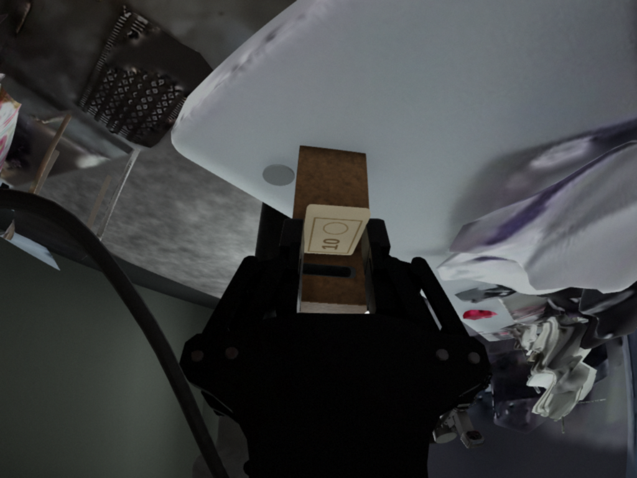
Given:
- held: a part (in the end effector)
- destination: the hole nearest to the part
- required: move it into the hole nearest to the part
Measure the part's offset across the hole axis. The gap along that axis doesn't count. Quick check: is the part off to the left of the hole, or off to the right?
It's off to the left.
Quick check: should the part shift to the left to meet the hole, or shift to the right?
It should shift to the right.
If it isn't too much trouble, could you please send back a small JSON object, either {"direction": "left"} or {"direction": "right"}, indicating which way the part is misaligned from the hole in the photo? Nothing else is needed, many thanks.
{"direction": "left"}
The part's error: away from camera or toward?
Away from the camera.
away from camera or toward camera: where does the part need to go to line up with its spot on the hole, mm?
toward camera, 5.3 mm
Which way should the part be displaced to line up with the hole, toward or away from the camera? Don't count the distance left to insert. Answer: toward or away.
toward
